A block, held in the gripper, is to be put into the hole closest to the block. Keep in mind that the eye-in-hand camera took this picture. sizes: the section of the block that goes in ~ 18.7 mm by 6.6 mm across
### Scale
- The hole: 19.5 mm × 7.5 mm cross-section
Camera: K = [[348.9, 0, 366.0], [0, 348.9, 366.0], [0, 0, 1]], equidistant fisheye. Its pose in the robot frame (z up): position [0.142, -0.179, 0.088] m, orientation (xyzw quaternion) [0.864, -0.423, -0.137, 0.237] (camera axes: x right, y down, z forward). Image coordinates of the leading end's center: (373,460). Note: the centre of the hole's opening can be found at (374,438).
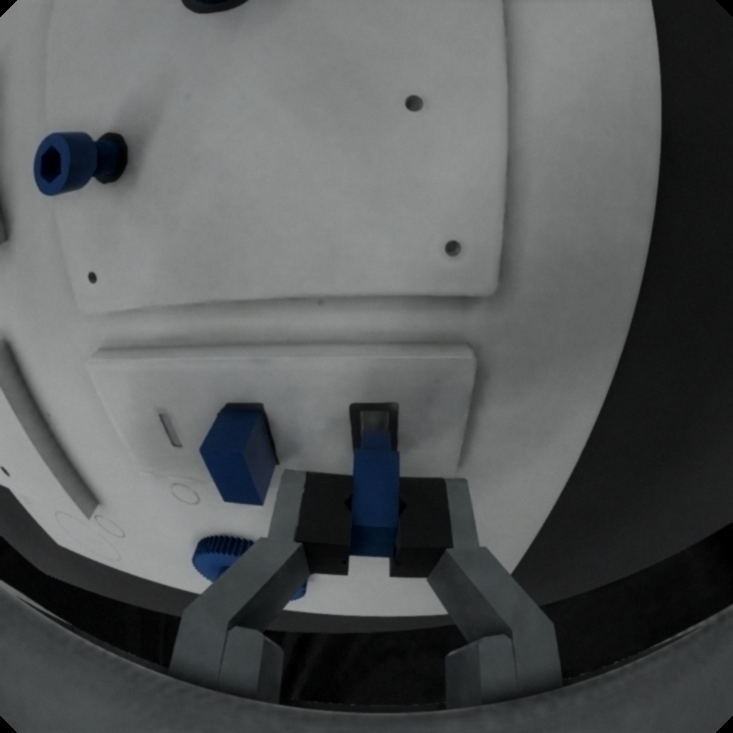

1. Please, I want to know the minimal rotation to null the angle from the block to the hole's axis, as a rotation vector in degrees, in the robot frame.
[5, -8, 0]

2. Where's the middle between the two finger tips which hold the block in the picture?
(373,485)

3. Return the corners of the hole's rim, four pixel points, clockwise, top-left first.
(359,410), (389,410), (387,462), (362,462)

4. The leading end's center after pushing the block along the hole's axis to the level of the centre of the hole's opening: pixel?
(374,437)

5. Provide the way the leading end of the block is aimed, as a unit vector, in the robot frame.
[-0.14, -0.09, -0.99]

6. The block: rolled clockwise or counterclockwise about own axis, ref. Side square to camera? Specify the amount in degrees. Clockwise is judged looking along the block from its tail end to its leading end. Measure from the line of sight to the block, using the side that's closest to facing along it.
4° clockwise

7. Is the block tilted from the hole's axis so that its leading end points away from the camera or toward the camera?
Away

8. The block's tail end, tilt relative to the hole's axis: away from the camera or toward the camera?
Toward

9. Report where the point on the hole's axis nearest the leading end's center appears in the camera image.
(374,461)

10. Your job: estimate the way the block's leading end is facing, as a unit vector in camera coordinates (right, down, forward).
[0.02, -0.38, 0.92]

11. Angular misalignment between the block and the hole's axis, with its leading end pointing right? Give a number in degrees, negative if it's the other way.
-1

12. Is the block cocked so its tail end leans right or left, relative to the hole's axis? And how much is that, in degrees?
1° right

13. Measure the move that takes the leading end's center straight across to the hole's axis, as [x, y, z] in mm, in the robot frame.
[-0.1, -0.3, 0.0]

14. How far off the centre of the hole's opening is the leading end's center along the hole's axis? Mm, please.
9 mm

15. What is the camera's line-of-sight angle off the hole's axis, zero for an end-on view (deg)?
43

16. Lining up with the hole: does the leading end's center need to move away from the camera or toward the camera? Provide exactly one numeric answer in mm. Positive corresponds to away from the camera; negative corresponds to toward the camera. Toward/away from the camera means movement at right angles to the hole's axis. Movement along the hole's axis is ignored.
0

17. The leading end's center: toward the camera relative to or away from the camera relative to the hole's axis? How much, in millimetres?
0 mm

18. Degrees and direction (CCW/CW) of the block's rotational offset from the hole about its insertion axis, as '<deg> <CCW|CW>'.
5 CW

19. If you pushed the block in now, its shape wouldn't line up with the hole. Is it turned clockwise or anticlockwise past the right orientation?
It's turned clockwise past it.

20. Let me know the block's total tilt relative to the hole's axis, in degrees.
9
